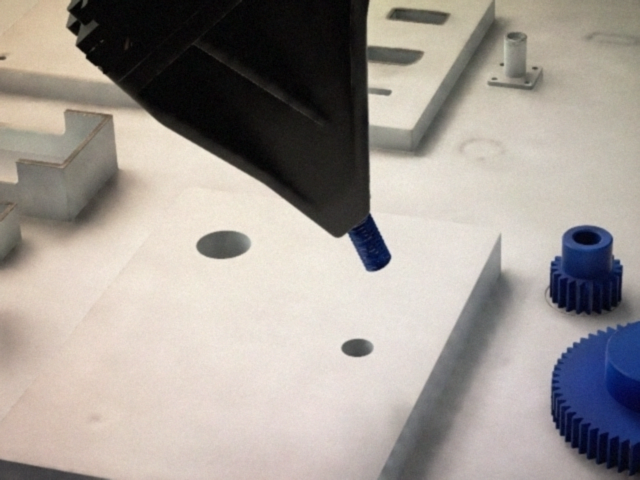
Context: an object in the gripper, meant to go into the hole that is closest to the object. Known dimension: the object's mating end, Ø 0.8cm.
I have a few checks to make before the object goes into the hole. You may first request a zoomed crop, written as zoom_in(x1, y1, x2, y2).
zoom_in(290, 220, 520, 450)
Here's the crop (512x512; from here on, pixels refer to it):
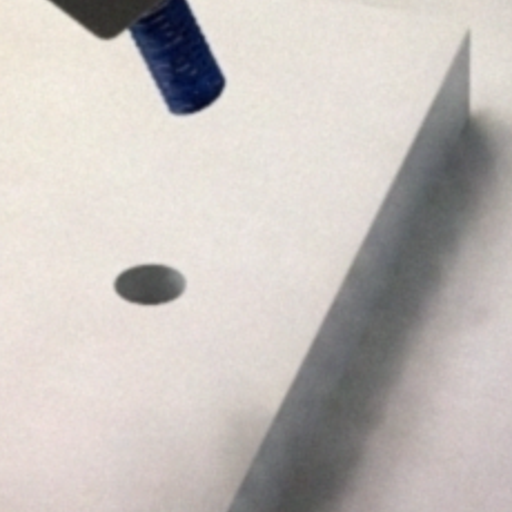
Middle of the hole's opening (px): x=150, y=284
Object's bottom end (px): x=197, y=95
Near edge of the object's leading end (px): x=198, y=113
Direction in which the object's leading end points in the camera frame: [0.40, 0.78, 0.48]
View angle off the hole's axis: 56°
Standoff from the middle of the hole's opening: 28.2 mm
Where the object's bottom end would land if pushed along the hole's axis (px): x=202, y=285
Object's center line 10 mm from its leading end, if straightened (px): x=195, y=26

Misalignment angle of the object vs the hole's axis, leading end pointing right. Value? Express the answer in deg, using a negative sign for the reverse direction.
22

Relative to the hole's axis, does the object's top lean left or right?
Left

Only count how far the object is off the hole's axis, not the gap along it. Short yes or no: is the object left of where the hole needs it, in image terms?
No
